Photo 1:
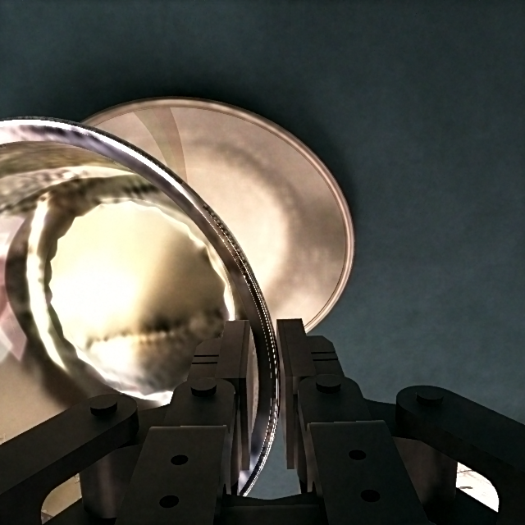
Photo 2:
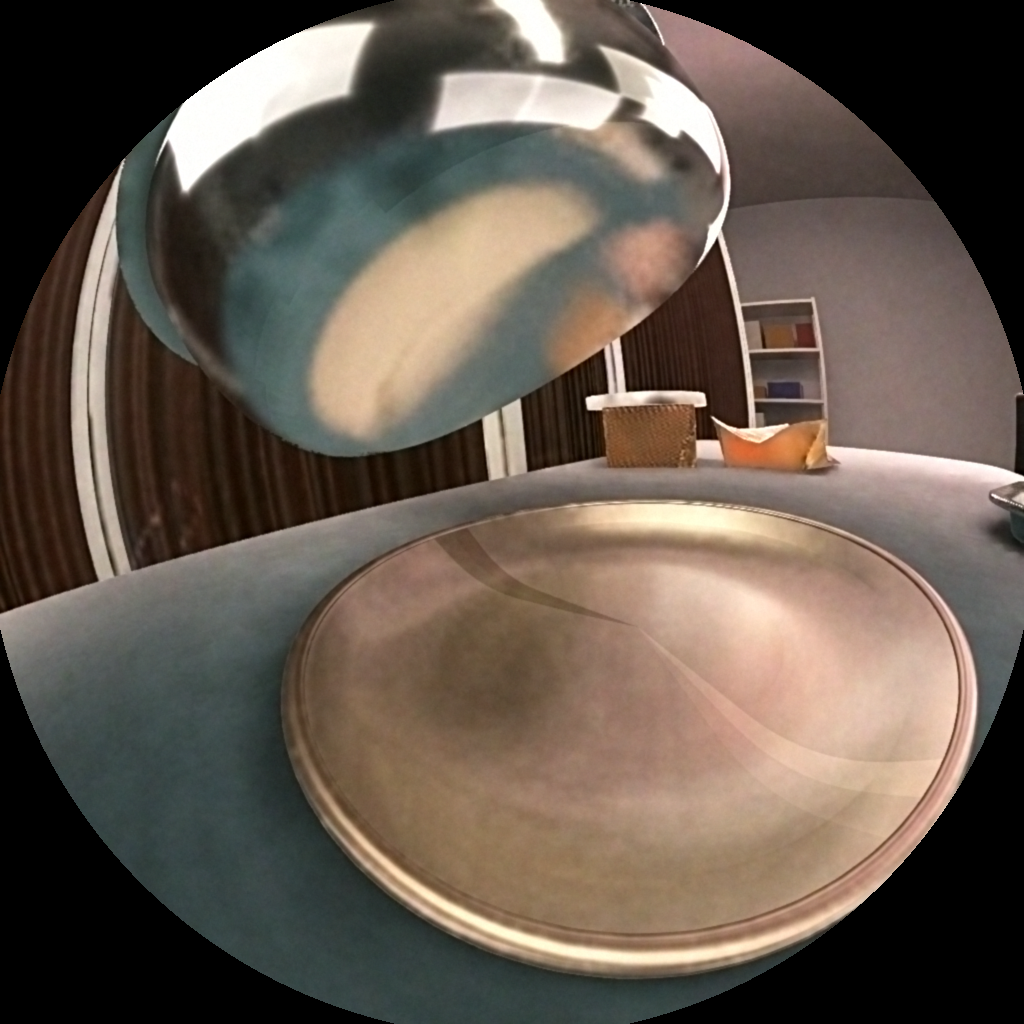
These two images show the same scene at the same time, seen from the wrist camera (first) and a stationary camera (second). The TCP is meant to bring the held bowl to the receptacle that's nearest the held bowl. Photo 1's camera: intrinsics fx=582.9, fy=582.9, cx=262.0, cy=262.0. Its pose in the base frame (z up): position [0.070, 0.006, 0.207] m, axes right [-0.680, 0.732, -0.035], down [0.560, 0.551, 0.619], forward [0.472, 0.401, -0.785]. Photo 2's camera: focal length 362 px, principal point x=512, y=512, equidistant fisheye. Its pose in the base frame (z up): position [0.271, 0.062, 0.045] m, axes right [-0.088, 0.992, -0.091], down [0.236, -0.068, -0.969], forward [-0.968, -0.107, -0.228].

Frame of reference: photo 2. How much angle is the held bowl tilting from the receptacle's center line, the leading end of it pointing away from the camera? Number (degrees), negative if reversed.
-1

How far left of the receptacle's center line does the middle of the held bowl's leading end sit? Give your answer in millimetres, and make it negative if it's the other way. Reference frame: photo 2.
+17.1

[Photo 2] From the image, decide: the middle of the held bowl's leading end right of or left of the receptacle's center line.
Left

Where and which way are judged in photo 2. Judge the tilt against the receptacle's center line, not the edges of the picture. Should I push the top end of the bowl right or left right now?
Right
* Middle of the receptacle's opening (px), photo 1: x=190, y=254
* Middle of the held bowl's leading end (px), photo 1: x=136, y=302
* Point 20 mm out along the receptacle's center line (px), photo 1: x=183, y=285
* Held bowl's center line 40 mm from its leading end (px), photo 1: x=65, y=349
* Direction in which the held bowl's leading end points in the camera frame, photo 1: [0.31, -0.27, 0.91]
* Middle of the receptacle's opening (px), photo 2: x=640, y=569
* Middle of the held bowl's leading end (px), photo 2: x=540, y=351
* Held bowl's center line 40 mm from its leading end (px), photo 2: x=442, y=216
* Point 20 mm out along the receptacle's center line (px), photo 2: x=640, y=471
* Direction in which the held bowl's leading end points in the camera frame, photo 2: [0.51, 0.85, 0.09]
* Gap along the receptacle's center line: 44.0 mm
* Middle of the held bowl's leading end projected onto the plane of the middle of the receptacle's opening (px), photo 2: x=557, y=573
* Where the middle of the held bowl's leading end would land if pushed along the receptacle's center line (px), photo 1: x=159, y=229

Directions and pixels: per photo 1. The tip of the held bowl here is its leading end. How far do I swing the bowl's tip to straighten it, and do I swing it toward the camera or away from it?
16°, toward the camera

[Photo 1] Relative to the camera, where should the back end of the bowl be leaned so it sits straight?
Away from the camera

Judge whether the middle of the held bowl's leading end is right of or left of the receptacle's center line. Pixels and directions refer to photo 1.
Left

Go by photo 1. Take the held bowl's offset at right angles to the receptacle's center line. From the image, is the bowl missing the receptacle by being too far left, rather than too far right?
Yes
